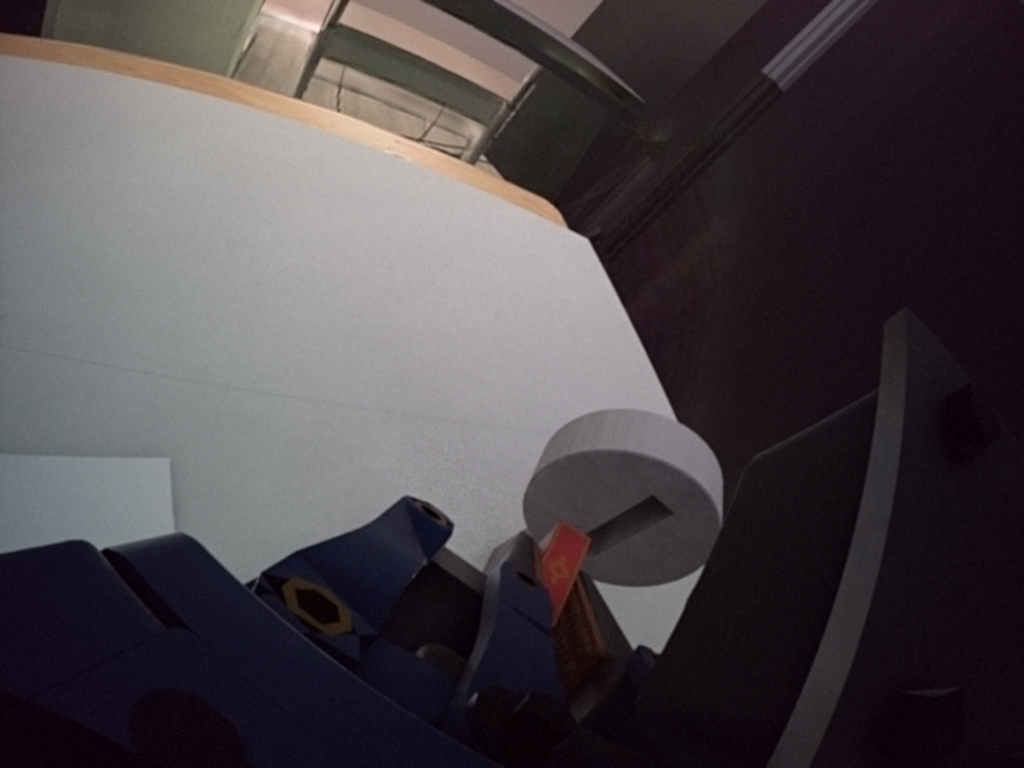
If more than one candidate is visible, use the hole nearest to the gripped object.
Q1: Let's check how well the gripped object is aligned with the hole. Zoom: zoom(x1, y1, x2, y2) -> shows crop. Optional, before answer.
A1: zoom(410, 360, 720, 670)
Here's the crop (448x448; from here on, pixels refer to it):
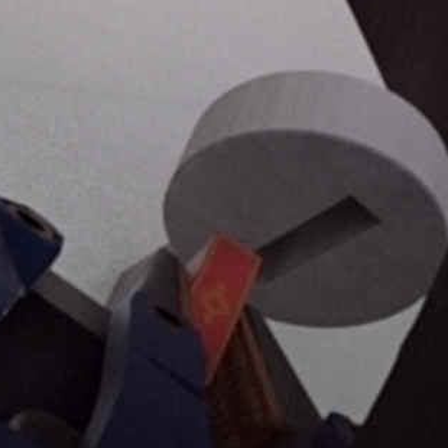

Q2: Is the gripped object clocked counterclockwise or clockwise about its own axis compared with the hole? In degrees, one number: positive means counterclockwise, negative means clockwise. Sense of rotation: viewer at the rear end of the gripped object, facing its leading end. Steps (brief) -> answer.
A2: Across its leading end, its midline runs from x=169, y=283 to x=210, y=308
Matched to the hole, that would run from x=172, y=281 to x=207, y=310
So it's rolled about 12° counterclockwise
So: 12

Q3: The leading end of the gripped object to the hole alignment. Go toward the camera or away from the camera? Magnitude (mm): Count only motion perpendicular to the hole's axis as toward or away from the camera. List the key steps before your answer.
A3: Leading end at x=189, y=296, hole at x=302, y=244
Gap along the axis ≈ 34.1 mm
Pushed straight in, it lands at x=230, y=188
Its miss has a component of 34.9 px toward the camera
Scale that way ≈ 2.67 px/mm
Offset = 34.9 / 2.67 = 13.1 mm
So: away, 13.1 mm

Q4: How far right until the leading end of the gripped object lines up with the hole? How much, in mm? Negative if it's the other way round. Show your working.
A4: Leading end at x=189, y=296, hole at x=302, y=244
Gap along the axis ≈ 34.1 mm
Pushed straight in, it lands at x=230, y=188
Its miss has a component of 85.3 px left
Scale that way ≈ 3.96 px/mm
Offset = 85.3 / 3.96 = 21.5 mm
So: 21.5

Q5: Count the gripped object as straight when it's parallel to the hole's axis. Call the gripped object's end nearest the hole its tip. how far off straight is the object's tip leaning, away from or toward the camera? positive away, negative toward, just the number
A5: +5°

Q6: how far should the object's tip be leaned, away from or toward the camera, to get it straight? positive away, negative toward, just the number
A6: -5°
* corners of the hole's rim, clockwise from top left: x=230, y=263, x=350, y=194, x=382, y=221, x=260, y=285
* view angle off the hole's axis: 49 degrees
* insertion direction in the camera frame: [0.33, -0.52, 0.79]
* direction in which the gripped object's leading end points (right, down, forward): [0.38, -0.43, 0.82]
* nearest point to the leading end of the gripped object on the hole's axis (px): x=274, y=354
